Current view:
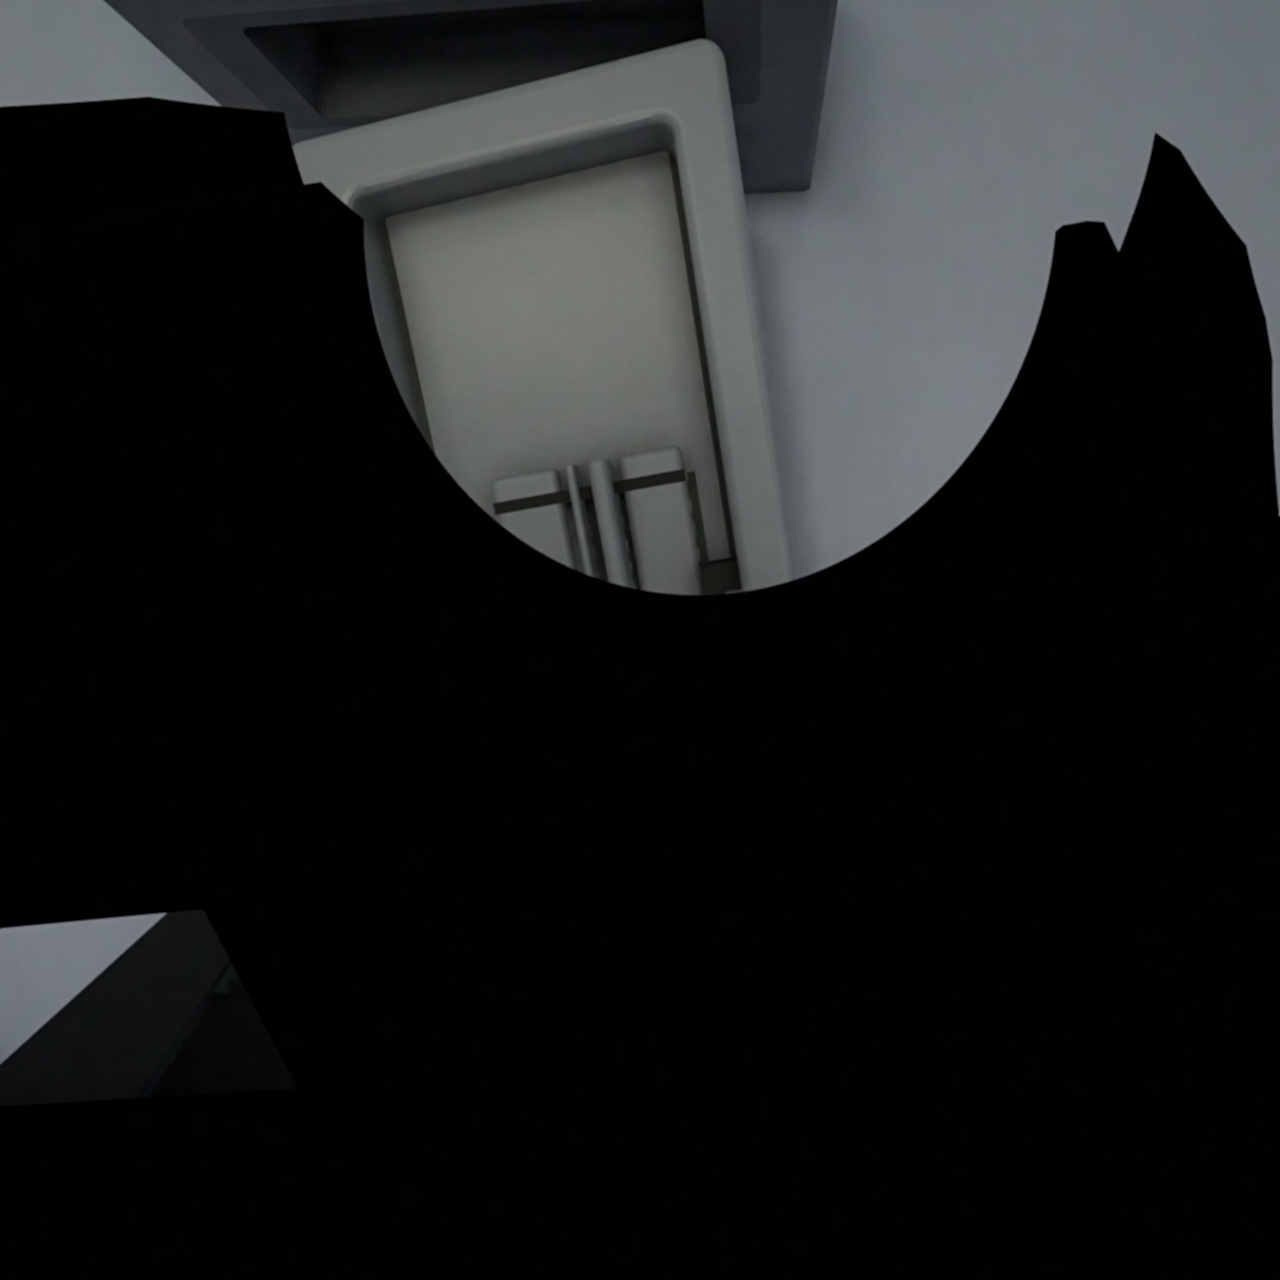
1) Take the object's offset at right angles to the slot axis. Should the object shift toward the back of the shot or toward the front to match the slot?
Toward the back
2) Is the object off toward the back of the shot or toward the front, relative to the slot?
Toward the front
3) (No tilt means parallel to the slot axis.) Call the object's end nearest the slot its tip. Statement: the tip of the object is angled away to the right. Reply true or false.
false
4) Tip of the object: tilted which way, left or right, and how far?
12° to the left
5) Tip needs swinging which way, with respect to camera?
Away from the camera.
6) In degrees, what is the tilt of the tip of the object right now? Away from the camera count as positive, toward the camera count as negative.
-3°
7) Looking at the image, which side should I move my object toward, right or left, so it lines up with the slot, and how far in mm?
Left, 3.0 mm
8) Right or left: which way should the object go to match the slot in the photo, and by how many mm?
Left, 3.0 mm
